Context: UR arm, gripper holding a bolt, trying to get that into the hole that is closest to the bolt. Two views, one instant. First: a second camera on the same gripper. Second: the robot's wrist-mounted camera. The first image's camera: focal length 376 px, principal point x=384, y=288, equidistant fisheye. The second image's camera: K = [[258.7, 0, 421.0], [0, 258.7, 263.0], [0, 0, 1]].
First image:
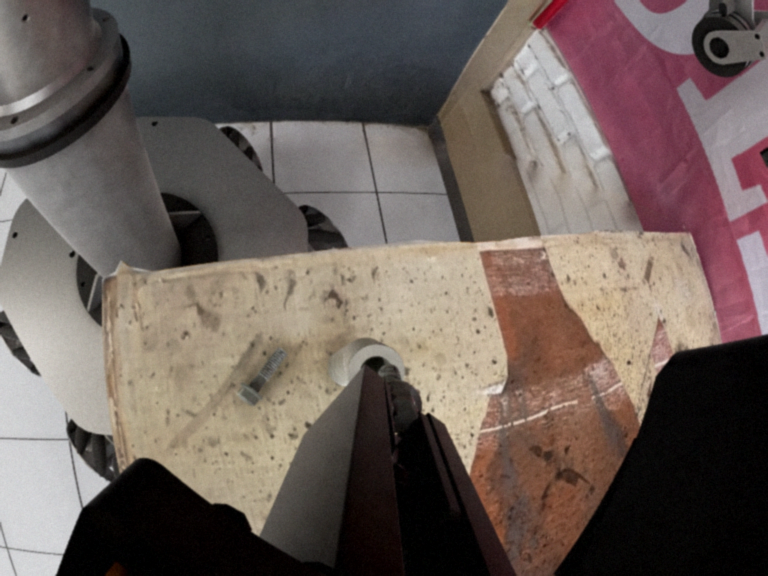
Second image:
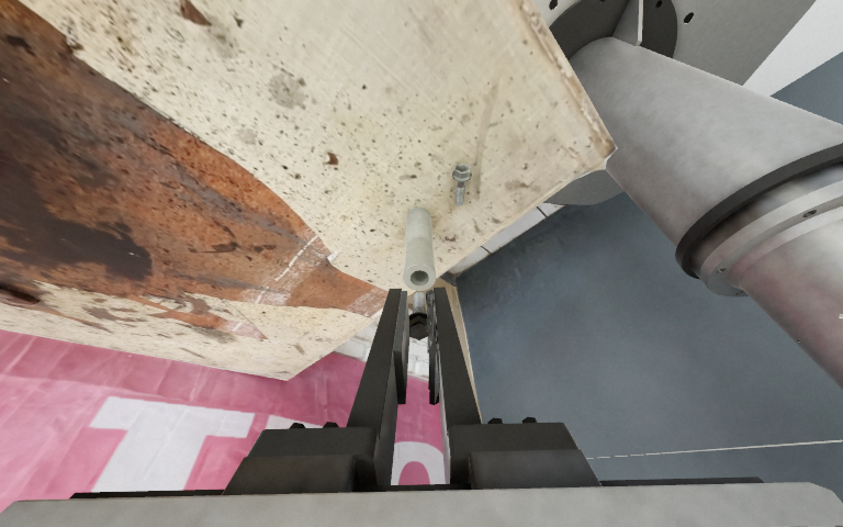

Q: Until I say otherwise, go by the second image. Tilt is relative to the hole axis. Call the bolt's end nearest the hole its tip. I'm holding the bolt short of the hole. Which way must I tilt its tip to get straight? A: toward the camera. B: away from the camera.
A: A

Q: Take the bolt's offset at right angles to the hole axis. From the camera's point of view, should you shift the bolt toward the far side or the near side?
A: The near side

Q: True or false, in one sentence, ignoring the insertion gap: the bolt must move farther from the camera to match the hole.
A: False, it must not move farther from the camera.
